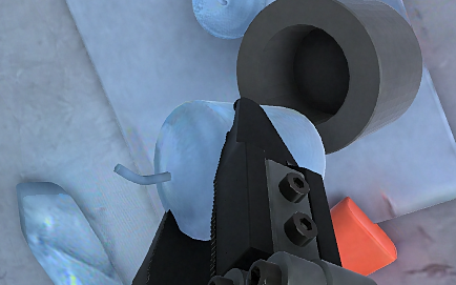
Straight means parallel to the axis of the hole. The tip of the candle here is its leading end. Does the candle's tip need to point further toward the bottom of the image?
No

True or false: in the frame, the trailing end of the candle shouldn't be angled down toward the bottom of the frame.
False

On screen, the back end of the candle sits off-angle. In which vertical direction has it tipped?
Up

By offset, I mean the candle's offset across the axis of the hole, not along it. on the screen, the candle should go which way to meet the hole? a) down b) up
b

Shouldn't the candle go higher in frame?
Yes

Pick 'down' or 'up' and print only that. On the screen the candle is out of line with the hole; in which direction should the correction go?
up

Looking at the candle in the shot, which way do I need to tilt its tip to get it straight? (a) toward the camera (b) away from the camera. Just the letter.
b

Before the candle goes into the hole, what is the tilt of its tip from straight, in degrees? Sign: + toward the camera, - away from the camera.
+5°
